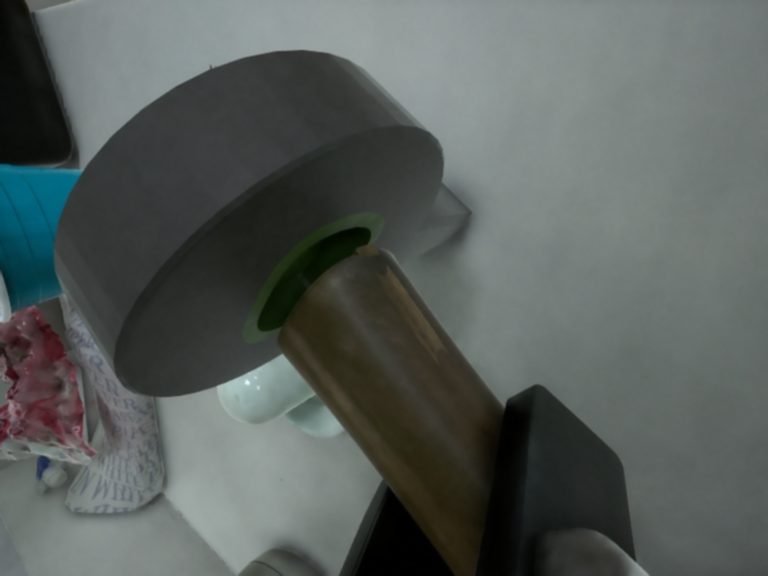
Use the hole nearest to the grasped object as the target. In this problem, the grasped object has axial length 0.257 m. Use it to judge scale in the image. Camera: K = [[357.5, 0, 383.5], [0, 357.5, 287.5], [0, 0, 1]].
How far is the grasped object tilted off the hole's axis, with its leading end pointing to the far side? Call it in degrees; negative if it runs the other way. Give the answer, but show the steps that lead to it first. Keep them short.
If it were straight, the grasped object would be seen about 73° from end-on
It's seen about 73° from end-on
Its back end leans 73 - 73 = 0°
Answer: 0
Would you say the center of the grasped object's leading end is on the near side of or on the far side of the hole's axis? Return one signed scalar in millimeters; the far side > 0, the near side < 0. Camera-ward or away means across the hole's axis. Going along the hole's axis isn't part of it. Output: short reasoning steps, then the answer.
Leading end at [329, 294], hole at [315, 282]
Gap along the axis ≈ 5.3 mm
Pushed straight in, it lands at [314, 277]
Its miss has a component of 4.4 px to the near side
Scale that way ≈ 1.46 px/mm
Offset = 4.4 / 1.46 = 3.0 mm
Answer: -3.0
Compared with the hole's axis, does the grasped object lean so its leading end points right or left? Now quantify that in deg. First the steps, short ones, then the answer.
Leading end at [329, 294]
30 mm back along its center line: [414, 400]
If it were straight, that would be at [416, 398]
The difference has a component of 2.6 px left
At about 4.77 px/mm, that's 2.6 / 4.77 = 0.5 mm
Its back end leans asin(0.5 / 30) = 1° that way, so its leading end points right
Answer: Right, 1 deg
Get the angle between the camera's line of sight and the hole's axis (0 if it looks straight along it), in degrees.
70 deg
